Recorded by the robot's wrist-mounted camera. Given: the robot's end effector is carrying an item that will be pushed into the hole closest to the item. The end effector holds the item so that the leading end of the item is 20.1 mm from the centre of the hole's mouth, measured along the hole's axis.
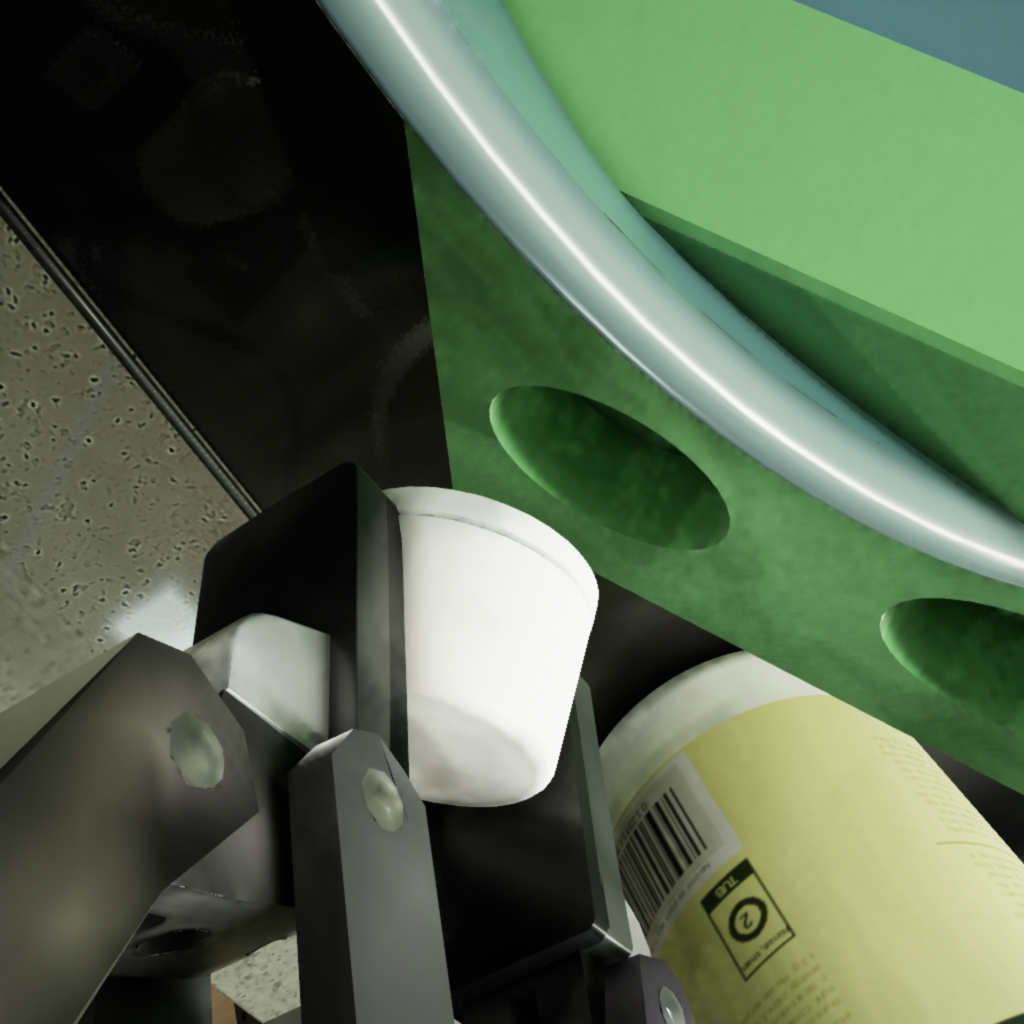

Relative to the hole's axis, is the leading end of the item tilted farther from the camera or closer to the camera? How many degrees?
Farther, 13.8°
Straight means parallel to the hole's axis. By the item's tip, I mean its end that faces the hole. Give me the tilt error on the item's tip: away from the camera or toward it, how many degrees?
Away from the camera, 13.8°
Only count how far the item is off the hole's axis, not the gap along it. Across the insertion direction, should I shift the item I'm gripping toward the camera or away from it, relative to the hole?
I should shift it away from the camera.
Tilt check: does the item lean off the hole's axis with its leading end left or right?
Left
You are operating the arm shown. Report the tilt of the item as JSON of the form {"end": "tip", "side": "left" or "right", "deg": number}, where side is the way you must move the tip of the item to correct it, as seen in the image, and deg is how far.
{"end": "tip", "side": "right", "deg": 11.6}
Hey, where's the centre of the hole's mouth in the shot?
(606, 472)
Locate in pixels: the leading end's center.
(465, 568)
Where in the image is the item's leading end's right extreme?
(595, 617)
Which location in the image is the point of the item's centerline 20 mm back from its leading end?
(412, 726)
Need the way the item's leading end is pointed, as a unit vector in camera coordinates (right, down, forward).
[0.26, -0.80, 0.54]
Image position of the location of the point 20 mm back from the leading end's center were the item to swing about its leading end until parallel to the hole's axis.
(372, 720)
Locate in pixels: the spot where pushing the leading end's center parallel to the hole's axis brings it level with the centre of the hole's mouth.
(550, 428)
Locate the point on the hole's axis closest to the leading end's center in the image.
(525, 611)
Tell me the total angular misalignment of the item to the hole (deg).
17.9°
